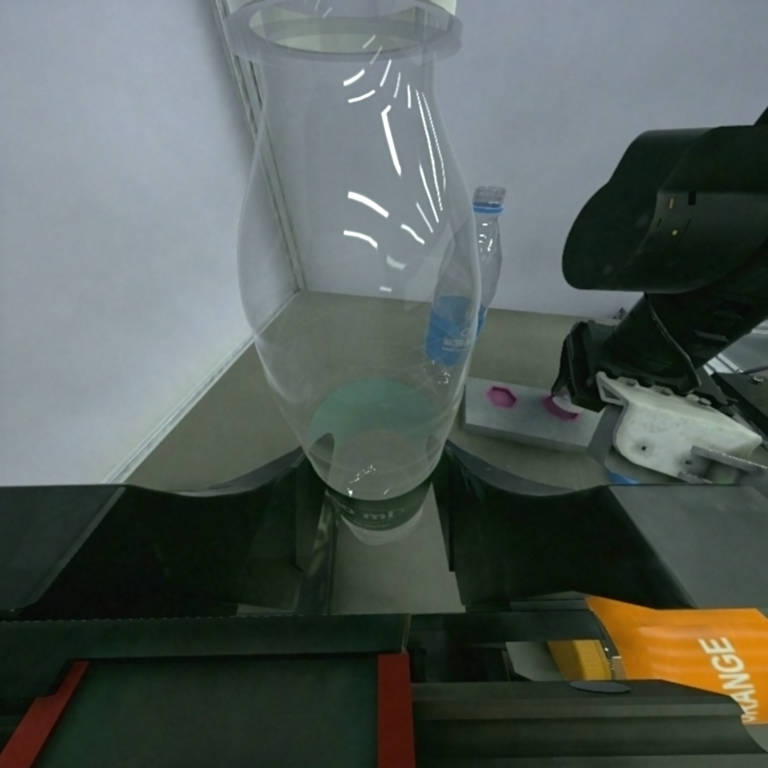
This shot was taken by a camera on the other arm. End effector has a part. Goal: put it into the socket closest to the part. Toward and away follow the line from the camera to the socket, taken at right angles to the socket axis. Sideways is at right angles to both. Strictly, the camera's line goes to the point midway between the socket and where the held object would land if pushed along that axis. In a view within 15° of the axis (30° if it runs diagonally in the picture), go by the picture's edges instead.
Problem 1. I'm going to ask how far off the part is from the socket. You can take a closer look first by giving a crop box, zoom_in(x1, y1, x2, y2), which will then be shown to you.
zoom_in(510, 370, 610, 470)
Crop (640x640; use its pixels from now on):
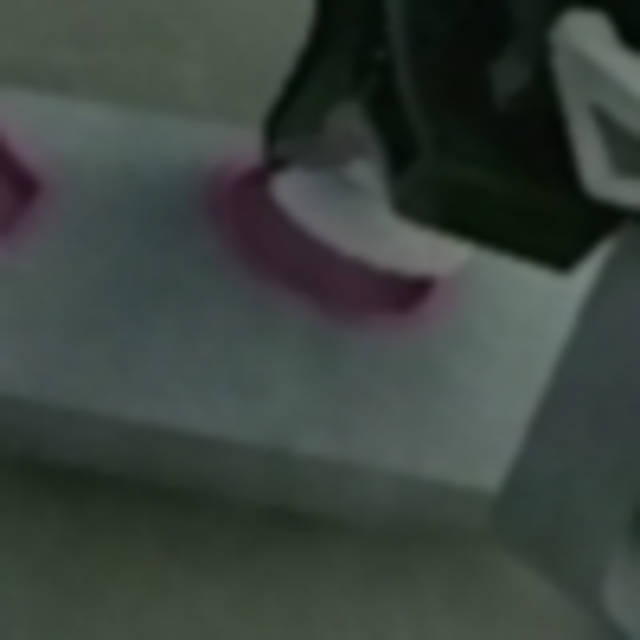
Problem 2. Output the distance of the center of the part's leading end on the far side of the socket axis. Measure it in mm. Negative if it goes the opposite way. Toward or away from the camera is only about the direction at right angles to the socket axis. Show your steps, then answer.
Bottom at (366, 214), socket at (328, 235)
Gap along the axis ≈ 6.1 mm
Pushed straight in, it lands at (347, 233)
Its miss has a component of 12.5 px to the far side
Scale that way ≈ 3.42 px/mm
Offset = 12.5 / 3.42 = 3.7 mm
Final answer: +3.7
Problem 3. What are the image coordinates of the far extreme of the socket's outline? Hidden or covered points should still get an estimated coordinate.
(371, 190)
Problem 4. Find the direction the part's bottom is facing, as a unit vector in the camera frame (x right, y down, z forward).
[-0.09, 0.79, 0.60]
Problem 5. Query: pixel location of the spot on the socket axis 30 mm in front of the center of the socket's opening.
(422, 135)
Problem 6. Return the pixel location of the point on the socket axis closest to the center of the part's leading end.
(346, 216)
